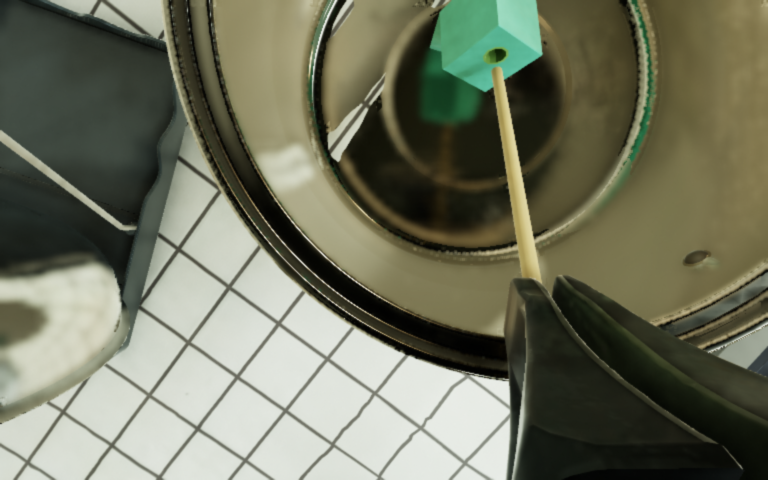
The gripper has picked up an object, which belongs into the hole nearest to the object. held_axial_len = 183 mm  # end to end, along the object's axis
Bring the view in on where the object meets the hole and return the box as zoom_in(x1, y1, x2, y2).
zoom_in(440, 30, 570, 160)
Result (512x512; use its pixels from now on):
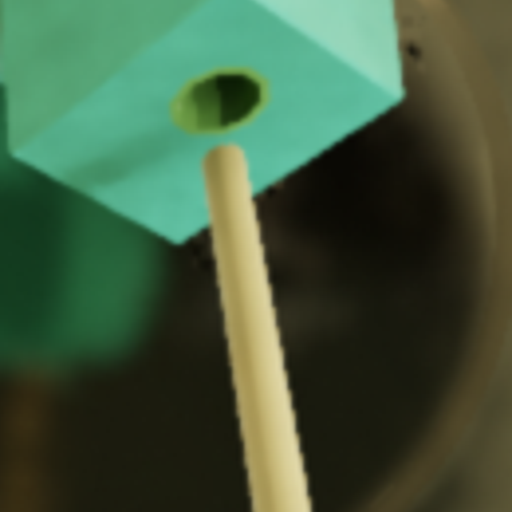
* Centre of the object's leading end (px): [222, 160]
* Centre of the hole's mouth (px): [219, 102]
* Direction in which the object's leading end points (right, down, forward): [0.00, -0.90, 0.43]
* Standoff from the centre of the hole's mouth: 7.3 mm
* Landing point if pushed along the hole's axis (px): [217, 101]
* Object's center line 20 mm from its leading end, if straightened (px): [236, 332]

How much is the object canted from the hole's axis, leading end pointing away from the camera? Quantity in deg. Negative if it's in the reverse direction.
10

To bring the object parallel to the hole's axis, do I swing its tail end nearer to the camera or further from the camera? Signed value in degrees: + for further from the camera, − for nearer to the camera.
10
